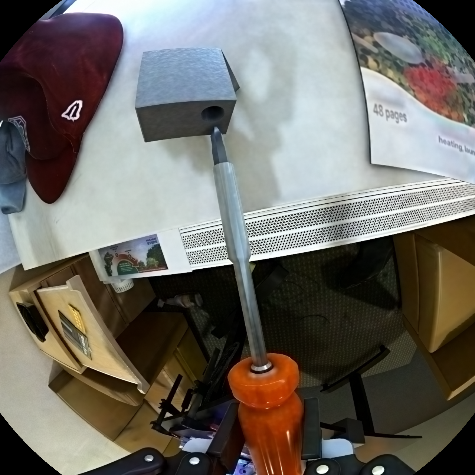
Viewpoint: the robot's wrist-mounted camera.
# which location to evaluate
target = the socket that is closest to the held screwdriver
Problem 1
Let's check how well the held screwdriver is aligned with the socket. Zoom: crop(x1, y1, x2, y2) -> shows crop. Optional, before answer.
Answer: crop(150, 70, 270, 190)
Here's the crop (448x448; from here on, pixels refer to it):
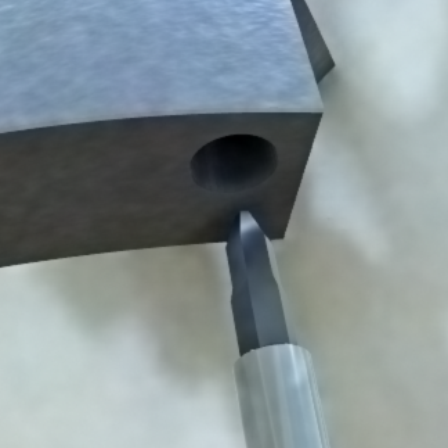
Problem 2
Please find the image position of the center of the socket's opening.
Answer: [234, 164]
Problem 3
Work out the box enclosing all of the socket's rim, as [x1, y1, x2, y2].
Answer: [188, 134, 278, 192]
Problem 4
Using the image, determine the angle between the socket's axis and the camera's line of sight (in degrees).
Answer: 48 deg
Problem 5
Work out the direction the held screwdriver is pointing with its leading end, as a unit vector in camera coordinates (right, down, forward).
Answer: [-0.19, -0.98, 0.12]
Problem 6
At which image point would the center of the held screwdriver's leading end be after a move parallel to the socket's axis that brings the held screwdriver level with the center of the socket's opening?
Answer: [241, 207]
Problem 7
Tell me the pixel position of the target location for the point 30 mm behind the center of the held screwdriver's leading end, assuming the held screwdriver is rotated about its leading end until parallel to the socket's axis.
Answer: [285, 431]
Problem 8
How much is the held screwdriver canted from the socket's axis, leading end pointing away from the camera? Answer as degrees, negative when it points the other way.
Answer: 0
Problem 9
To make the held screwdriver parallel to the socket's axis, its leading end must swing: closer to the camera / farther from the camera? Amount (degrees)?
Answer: 0 deg
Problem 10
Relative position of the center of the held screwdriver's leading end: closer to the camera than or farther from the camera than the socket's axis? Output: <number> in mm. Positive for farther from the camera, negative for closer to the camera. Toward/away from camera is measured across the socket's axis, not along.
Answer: 8.5
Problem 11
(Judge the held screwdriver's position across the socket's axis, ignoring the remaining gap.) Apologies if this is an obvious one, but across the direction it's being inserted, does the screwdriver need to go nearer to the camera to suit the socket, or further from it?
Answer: nearer
